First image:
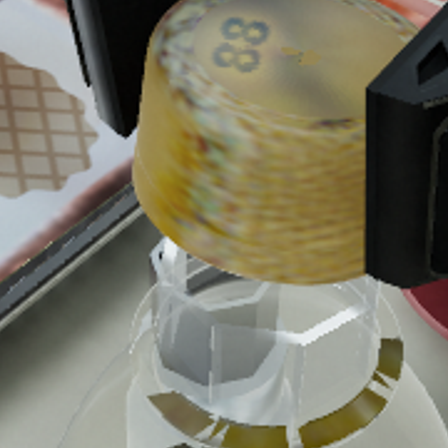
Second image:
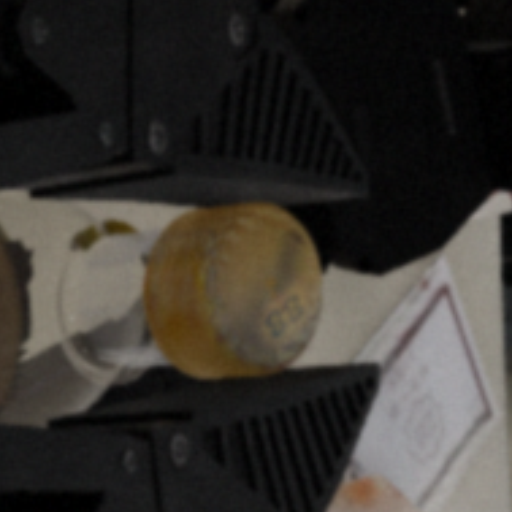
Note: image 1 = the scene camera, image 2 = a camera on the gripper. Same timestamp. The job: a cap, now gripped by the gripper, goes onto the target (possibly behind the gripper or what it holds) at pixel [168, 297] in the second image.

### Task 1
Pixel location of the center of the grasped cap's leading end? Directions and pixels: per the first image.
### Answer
[280, 189]
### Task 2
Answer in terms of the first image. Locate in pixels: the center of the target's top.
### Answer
[273, 254]
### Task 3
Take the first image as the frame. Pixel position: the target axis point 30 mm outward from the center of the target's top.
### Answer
[291, 37]
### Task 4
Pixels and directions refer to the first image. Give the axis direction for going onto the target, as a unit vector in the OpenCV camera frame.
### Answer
[-0.08, 0.64, 0.76]
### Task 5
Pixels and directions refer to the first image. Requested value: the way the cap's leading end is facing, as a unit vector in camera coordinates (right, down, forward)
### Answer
[-0.16, 0.73, 0.66]
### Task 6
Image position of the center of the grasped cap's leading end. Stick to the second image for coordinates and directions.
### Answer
[206, 293]
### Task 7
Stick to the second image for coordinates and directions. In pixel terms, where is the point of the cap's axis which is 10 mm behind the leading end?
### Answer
[242, 290]
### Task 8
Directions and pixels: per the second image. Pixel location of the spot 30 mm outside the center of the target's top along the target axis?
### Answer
[295, 284]
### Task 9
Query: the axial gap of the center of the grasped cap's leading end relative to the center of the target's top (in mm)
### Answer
10
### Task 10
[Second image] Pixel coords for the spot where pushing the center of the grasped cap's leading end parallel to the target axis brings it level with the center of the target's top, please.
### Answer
[167, 297]
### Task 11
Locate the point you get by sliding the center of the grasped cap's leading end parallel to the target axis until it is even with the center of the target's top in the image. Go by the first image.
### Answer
[275, 252]
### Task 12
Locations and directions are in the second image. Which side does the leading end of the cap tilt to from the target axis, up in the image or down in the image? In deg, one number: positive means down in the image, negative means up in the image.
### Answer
-1
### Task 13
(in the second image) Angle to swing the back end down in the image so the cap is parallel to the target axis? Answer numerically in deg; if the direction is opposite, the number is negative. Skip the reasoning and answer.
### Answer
-1
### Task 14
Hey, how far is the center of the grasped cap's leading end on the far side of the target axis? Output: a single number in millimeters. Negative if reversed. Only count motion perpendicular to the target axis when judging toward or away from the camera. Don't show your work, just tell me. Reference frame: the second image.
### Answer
0
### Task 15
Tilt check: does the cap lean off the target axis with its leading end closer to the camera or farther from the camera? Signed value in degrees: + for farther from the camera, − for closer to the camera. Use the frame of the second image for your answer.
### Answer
9
